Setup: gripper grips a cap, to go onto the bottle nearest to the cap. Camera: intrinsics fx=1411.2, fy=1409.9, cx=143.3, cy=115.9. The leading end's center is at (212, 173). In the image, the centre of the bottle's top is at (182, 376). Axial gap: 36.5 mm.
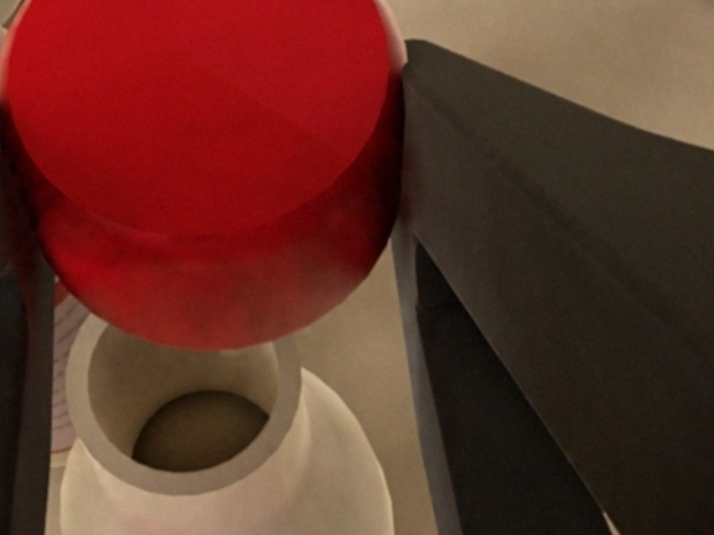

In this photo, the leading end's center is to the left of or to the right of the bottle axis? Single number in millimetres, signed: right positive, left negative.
6

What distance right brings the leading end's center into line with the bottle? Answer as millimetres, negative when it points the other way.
-6

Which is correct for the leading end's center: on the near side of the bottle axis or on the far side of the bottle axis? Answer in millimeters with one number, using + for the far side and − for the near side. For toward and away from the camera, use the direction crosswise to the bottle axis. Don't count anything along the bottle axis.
1

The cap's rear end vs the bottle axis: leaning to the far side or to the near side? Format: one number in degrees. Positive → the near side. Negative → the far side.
0
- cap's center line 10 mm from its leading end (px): (201, 99)
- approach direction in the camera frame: [0.12, 0.48, 0.87]
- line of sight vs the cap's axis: 27 degrees
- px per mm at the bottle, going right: 11.2
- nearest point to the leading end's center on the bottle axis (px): (129, 200)
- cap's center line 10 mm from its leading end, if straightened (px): (199, 100)
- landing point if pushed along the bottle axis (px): (244, 356)
